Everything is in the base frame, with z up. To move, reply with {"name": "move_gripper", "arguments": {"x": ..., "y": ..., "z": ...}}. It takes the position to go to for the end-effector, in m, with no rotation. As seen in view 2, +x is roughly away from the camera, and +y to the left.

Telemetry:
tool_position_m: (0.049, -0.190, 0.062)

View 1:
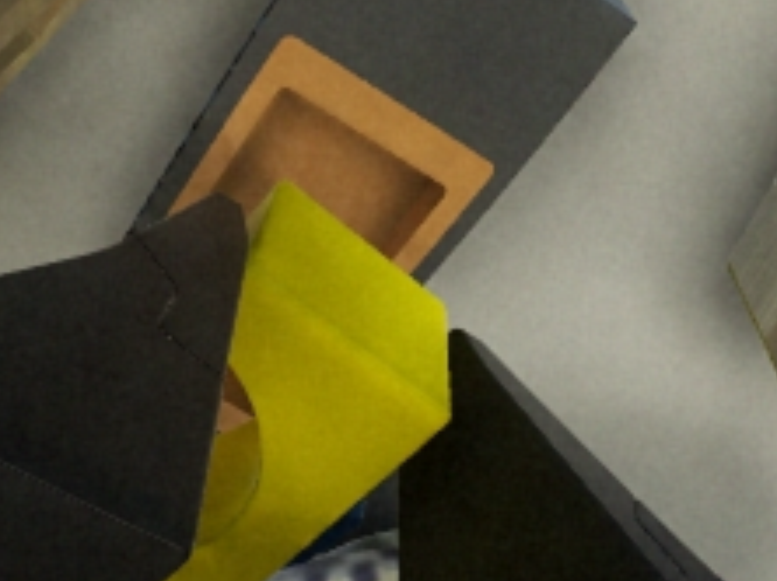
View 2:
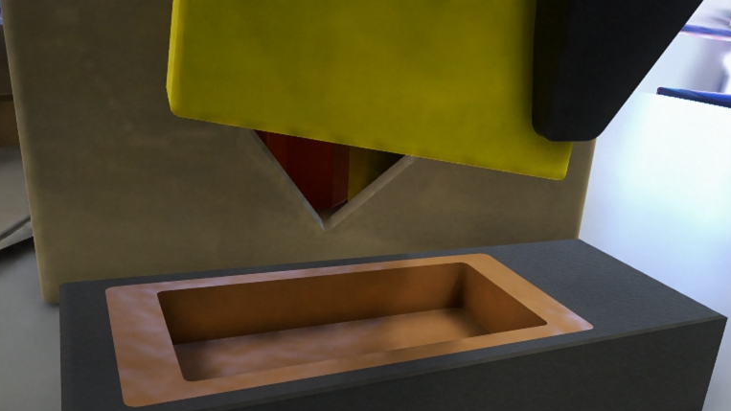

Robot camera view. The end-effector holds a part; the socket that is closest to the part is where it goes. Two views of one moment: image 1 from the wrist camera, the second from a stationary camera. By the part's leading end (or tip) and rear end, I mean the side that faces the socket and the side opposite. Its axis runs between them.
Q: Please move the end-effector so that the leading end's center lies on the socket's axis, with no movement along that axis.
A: {"name": "move_gripper", "arguments": {"x": 0.049, "y": -0.190, "z": 0.062}}
